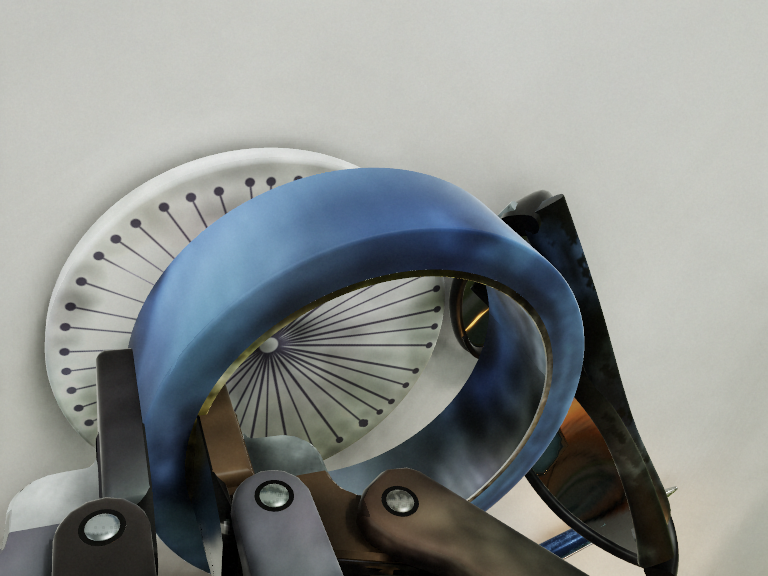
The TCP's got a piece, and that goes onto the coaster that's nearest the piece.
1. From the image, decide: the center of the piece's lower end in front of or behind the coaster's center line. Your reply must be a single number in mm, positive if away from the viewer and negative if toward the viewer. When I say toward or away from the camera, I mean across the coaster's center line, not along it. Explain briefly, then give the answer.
Leading end at [345, 358], coaster at [267, 346]
Gap along the axis ≈ 23.2 mm
Pushed straight on, it lands at [317, 304]
Its miss has a component of 17.7 px toward the viewer
Scale that way ≈ 3.02 px/mm
Offset = 17.7 / 3.02 = 5.9 mm
=> -5.9
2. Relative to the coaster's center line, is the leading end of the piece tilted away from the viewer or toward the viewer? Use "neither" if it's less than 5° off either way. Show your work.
If it were straight, the piece would be seen about 43° from end-on
It's seen about 44° from end-on
Its back end leans 44 - 43 = 1° away from the viewer, so its leading end points toward the viewer
=> neither
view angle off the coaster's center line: 39°
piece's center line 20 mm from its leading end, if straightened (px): [376, 417]
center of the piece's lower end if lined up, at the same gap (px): [290, 405]
